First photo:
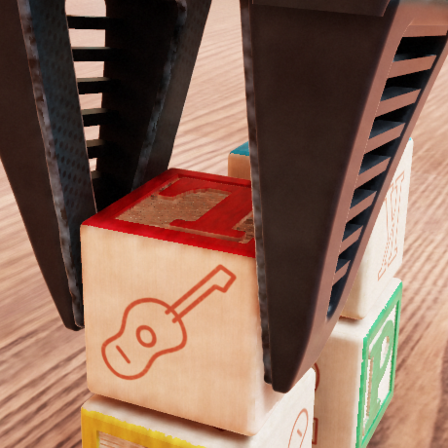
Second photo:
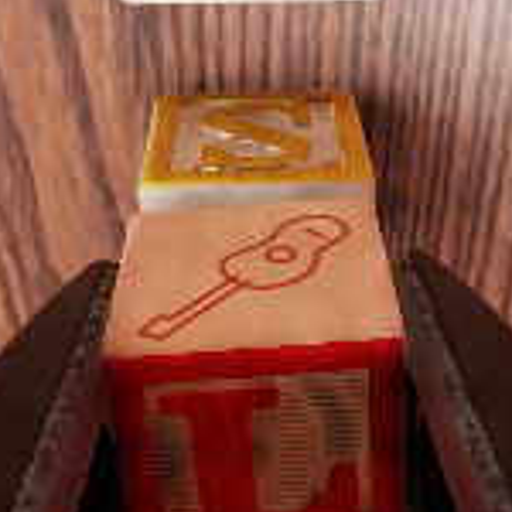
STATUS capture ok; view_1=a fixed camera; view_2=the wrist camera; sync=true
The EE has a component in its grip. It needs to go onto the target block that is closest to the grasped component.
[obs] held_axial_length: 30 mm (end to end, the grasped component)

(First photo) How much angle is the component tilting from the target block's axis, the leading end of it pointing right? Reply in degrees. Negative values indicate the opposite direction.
1

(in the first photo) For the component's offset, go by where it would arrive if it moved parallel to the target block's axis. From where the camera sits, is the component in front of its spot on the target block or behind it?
behind

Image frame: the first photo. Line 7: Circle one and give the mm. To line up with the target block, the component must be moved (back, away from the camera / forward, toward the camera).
Forward, toward the camera, 1.3 mm

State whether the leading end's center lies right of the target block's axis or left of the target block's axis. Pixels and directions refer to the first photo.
right

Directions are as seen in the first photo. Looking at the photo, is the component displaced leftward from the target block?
No

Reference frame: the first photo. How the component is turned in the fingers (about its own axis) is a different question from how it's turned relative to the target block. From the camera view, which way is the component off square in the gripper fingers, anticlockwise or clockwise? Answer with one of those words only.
anticlockwise

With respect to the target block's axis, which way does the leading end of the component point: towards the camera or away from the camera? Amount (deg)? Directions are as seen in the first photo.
away, 1°

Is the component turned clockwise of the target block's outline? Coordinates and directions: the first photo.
No.

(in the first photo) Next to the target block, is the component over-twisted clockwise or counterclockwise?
counterclockwise
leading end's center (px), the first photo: (208, 370)
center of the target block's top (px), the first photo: (202, 384)
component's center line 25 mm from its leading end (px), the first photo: (208, 233)
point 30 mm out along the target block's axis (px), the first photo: (204, 217)
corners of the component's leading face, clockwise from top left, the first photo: (83, 394), (170, 313), (320, 348), (255, 442)
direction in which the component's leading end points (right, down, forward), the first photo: [-0.01, 0.95, 0.32]
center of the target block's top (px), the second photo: (260, 283)
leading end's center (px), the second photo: (259, 301)
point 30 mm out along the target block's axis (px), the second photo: (264, 444)
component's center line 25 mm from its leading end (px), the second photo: (262, 432)
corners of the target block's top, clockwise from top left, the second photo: (134, 185), (377, 178), (370, 368), (154, 377)
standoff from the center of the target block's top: 1.9 mm
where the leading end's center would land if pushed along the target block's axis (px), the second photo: (259, 293)
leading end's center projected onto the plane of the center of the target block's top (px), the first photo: (207, 379)
